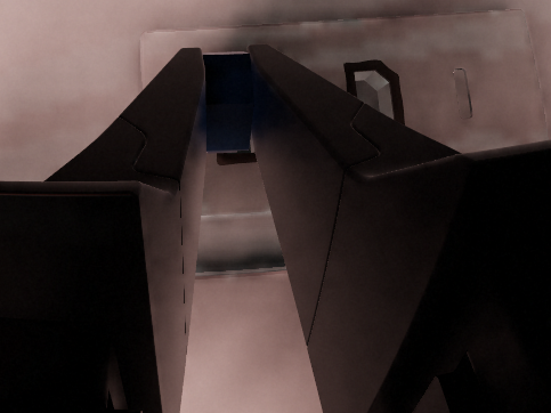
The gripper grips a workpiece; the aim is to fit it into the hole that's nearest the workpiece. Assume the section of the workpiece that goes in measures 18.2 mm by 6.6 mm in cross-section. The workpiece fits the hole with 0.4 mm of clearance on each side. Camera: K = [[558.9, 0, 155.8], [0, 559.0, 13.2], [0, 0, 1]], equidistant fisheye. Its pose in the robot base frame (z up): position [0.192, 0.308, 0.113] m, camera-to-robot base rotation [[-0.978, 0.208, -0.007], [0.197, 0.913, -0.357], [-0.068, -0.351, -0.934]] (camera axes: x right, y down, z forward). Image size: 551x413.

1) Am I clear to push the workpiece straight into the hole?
No. Swing the workpiece's upper end 4° down in the image, pivoting on its leading end. Move the workpiece 5 mm right and 2 mm up in the image. Then guide it straight in.

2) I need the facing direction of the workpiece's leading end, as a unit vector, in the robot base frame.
[0.03, 0.07, -1.00]

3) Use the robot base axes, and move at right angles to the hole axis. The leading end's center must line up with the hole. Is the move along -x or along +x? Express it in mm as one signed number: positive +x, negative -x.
-6

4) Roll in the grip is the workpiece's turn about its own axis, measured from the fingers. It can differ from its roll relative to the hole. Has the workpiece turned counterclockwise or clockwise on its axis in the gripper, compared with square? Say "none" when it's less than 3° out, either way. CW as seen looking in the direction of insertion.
none

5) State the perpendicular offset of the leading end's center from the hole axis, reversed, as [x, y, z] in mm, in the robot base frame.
[-5.8, -1.1, 0.0]
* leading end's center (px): [220, 113]
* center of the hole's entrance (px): [238, 116]
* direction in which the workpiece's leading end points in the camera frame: [0.05, 0.42, 0.91]

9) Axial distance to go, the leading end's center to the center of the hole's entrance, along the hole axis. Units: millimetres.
Hard to tell when looking along the axis: probably 11 to 26 mm. A side view would settle it.
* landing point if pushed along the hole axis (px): [217, 125]
